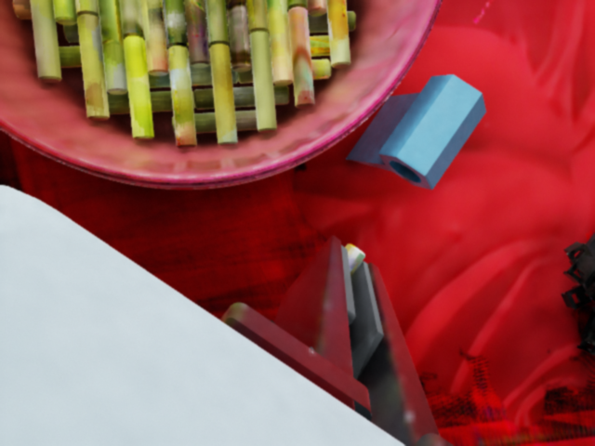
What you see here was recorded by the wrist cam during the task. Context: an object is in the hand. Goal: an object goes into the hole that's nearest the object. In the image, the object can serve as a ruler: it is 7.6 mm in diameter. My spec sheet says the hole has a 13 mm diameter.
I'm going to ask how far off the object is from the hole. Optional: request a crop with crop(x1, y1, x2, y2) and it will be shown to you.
crop(300, 140, 440, 280)
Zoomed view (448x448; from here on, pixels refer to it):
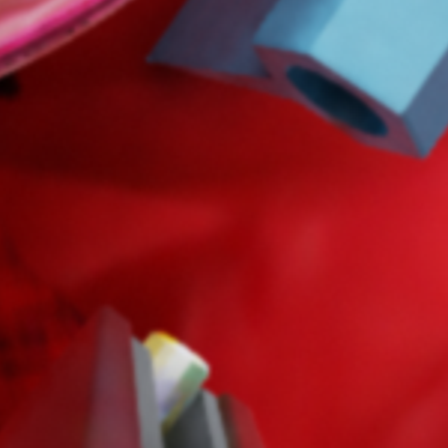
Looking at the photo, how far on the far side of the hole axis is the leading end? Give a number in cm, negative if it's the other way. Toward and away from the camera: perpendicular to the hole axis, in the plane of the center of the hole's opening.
0.3
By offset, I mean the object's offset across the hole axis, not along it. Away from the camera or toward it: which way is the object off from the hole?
away
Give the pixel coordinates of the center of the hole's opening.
(336, 101)
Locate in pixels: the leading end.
(184, 348)
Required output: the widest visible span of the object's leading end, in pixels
70
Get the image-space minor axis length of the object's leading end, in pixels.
3
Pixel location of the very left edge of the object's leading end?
(155, 327)
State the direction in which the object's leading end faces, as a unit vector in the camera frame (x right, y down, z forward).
[0.58, -0.81, 0.02]
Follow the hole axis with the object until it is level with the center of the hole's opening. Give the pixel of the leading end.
(345, 115)
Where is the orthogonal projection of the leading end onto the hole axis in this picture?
(172, 337)
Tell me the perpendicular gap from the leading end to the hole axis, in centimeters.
0.3
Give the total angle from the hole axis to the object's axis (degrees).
2
